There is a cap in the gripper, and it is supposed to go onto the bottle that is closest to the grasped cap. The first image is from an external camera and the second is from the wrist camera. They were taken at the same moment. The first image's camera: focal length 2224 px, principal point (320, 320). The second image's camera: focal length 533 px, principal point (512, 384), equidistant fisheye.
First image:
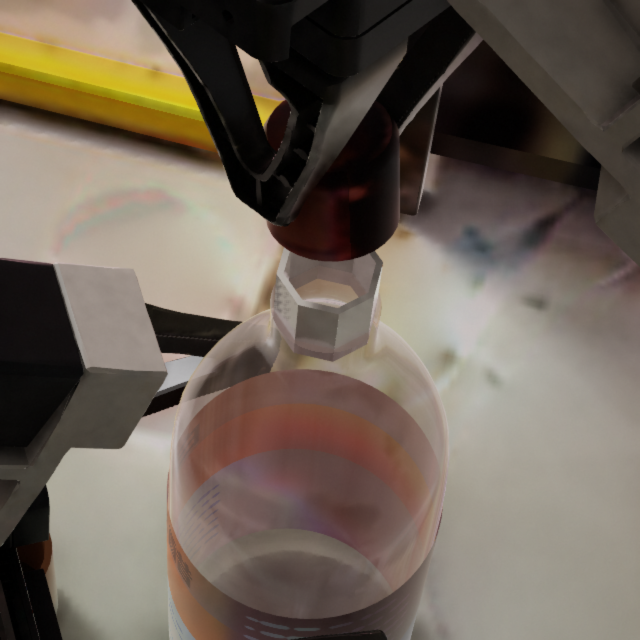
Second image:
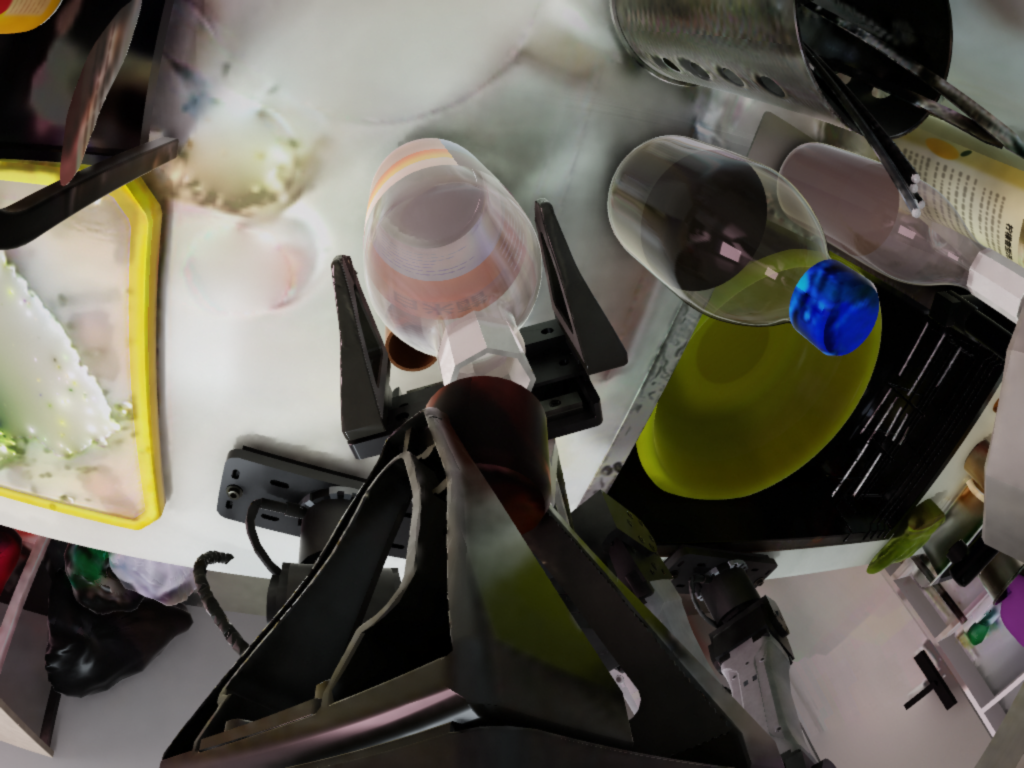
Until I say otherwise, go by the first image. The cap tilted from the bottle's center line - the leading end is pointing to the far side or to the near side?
near side

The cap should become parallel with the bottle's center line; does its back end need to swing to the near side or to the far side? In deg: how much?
near side, 11 degrees

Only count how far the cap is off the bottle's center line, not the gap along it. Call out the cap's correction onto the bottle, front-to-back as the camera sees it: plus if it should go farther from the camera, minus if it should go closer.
-4.2 mm

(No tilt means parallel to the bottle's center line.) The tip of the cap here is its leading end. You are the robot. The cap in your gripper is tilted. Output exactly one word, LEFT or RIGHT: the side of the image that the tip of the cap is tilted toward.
RIGHT

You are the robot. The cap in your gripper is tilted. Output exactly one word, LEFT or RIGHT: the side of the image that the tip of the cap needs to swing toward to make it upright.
LEFT
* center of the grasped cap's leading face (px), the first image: (332, 213)
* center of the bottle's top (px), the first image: (330, 268)
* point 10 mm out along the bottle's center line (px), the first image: (333, 242)
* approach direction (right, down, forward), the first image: [-0.06, 0.51, 0.86]
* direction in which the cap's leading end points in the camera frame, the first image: [0.03, 0.67, 0.74]
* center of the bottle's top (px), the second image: (491, 386)
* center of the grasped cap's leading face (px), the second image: (484, 425)
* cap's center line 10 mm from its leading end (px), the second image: (482, 457)
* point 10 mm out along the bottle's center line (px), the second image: (499, 410)
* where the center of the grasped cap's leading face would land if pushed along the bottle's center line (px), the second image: (474, 388)
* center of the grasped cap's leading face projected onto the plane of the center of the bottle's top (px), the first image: (328, 250)

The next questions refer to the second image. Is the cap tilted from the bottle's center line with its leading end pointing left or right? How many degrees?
right, 13 degrees

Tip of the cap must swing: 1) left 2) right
1

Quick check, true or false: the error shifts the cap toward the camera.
True
